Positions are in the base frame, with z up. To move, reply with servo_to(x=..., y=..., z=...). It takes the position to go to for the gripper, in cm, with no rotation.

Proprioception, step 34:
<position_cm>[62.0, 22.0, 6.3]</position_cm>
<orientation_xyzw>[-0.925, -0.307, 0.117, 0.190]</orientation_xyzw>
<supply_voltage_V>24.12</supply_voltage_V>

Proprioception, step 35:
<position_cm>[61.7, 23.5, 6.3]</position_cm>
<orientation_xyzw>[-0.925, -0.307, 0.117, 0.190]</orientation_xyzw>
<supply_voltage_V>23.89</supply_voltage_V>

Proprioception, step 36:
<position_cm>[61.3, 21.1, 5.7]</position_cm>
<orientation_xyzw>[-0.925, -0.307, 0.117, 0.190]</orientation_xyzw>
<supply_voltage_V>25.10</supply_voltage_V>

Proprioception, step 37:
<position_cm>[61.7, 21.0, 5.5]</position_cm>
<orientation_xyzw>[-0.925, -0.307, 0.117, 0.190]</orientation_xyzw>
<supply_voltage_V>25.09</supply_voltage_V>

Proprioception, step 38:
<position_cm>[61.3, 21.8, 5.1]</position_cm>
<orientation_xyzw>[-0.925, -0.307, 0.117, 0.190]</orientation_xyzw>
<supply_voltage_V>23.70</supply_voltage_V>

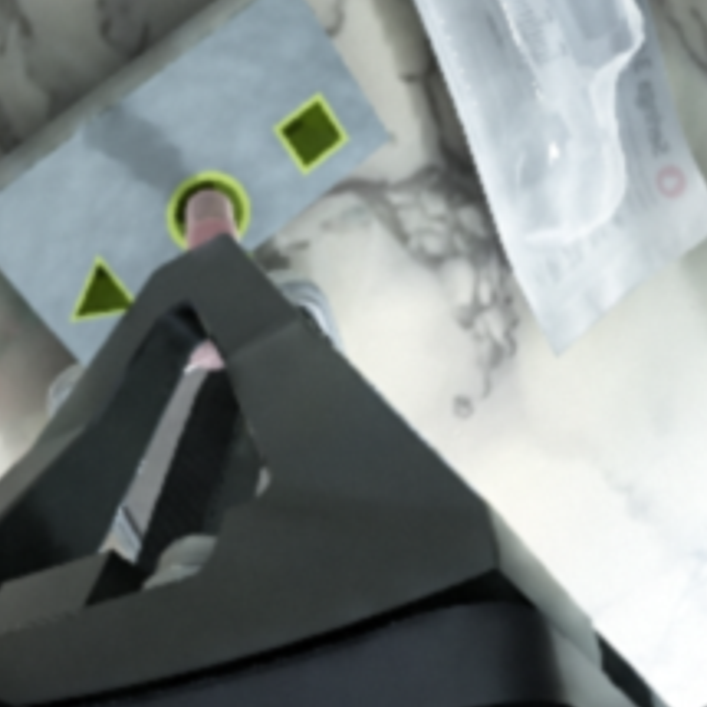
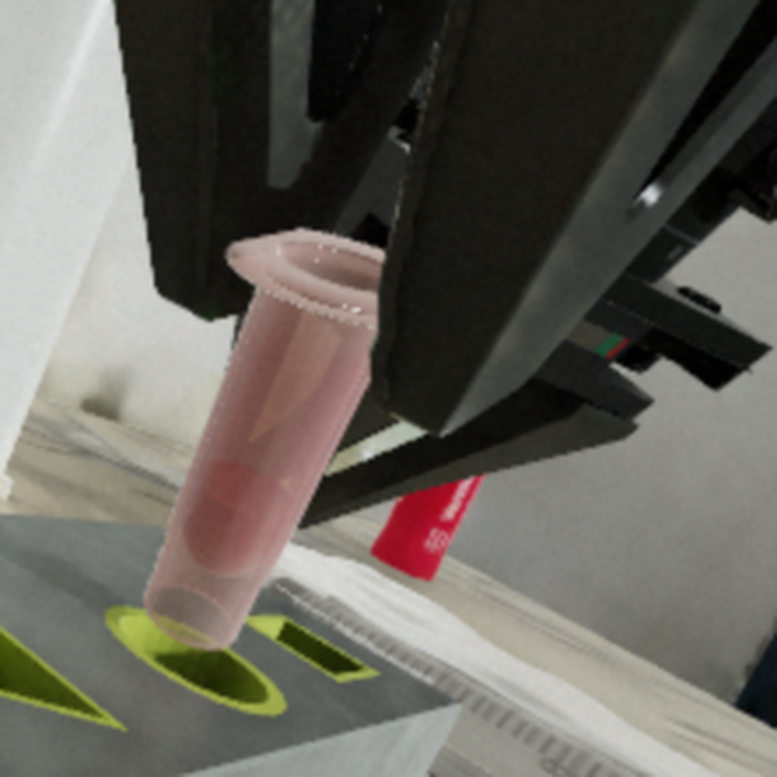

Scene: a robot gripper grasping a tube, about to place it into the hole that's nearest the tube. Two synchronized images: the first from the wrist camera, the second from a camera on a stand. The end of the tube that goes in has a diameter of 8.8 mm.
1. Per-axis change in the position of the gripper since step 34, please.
[-0.7, -0.2, -1.2]

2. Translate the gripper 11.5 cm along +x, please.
servo_to(x=72.8, y=21.8, z=5.1)

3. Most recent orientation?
[-0.925, -0.307, 0.117, 0.190]

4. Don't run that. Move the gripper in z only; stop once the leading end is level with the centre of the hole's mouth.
servo_to(x=61.3, y=21.8, z=4.8)
